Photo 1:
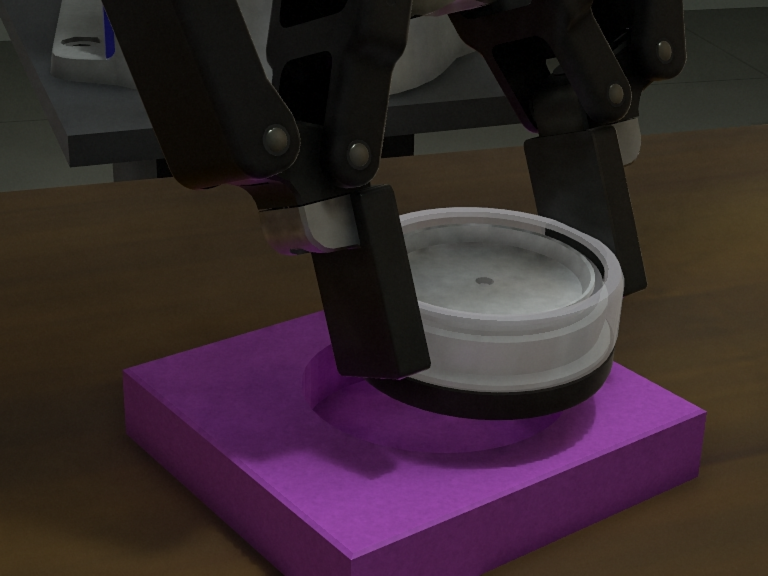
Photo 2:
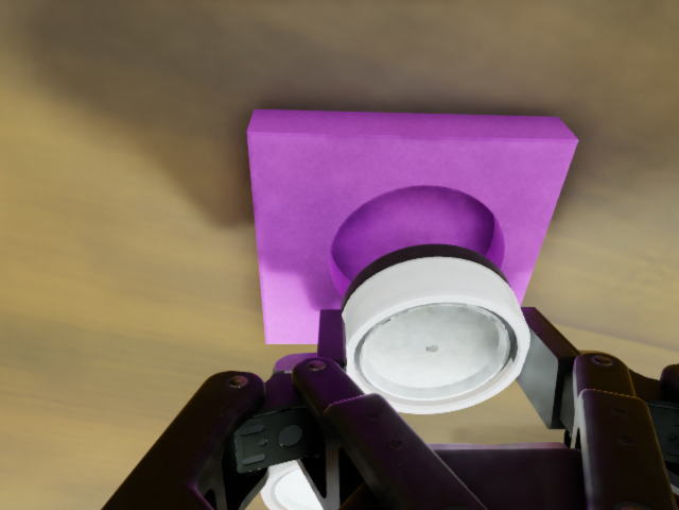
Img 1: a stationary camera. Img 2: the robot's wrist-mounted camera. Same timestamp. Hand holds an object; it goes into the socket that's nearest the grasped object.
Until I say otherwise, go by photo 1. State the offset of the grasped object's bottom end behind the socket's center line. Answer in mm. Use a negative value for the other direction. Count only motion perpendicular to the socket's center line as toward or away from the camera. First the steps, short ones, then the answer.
Photo 1: leading end at (478, 353), socket at (434, 382)
Photo 2: leading end at (424, 308), socket at (416, 261)
Let g be the gap along the axis, d the offset away from photo 1's camera, and s the offset to the right in photo 1
s ≈ 9.5 mm
In photo 1 it looks 6.8 mm out along the axis: 0.88 g + 0.48 d - 0.01 s = 6.8
In photo 2 it looks -0.6 mm across the axis (right is positive): 0.84 d + 0.54 s = -0.6
Solving: g = 11.6 mm, d = -6.8 mm
Final answer: -6.8
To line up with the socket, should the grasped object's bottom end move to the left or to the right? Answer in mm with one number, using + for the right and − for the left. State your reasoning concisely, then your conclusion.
Leading end at (478, 353), socket at (434, 382)
Gap along the axis ≈ 11.5 mm
Pushed straight in, it lands at (476, 399)
Its miss has a component of 41.9 px to the right
Scale that way ≈ 4.43 px/mm
Offset = 41.9 / 4.43 = 9.5 mm
Final answer: -9.5
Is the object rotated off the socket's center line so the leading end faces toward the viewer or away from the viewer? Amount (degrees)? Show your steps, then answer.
If it were straight, the object would be seen about 63° from end-on
It's seen about 62° from end-on
Its tail end leans 63 - 62 = 1° toward the viewer, so its leading end points away from the viewer
Final answer: 1° away
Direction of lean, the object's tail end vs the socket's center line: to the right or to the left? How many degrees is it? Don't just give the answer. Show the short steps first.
Leading end at (478, 353)
20 mm back along its center line: (485, 271)
If it were straight, that would be at (483, 271)
The difference has a component of 2.0 px to the right
At about 4.67 px/mm, that's 2.0 / 4.67 = 0.4 mm
Its tail end leans asin(0.4 / 20) = 1° that way, so its leading end points to the left
Final answer: 1° right
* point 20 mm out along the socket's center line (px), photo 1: (438, 303)
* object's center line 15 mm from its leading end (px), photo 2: (431, 341)
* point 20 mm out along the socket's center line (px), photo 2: (424, 300)
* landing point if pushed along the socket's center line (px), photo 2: (419, 285)
